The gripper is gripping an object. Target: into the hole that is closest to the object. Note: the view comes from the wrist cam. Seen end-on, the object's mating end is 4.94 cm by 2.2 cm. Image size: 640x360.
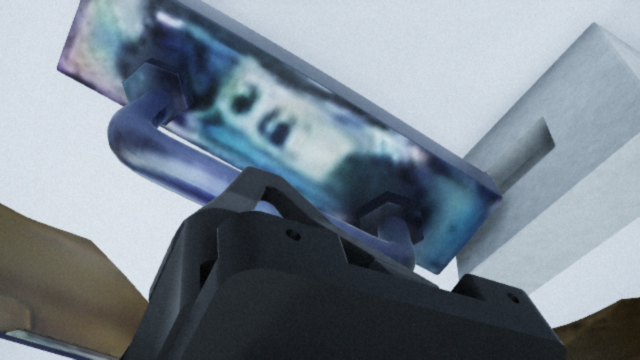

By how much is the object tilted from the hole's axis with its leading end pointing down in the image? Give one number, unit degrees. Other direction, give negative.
1
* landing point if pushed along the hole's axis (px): x=471, y=230
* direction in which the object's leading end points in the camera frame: [0.87, 0.47, 0.14]
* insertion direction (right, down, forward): [0.87, 0.44, 0.23]
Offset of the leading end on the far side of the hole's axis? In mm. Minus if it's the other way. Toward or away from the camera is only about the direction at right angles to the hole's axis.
0.5
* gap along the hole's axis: 2.8 mm
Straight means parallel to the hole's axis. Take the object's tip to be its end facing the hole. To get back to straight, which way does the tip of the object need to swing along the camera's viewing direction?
Away from the camera
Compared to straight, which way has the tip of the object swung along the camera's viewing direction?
Toward the camera
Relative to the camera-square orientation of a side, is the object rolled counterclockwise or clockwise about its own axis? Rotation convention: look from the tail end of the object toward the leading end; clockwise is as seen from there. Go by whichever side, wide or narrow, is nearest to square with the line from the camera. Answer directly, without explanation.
clockwise
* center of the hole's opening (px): x=507, y=169
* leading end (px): x=467, y=227
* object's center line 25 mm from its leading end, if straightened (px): x=423, y=205
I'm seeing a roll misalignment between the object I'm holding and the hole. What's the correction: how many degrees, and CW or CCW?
13° CW
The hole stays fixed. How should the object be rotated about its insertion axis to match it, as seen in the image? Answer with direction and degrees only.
clockwise 13 degrees
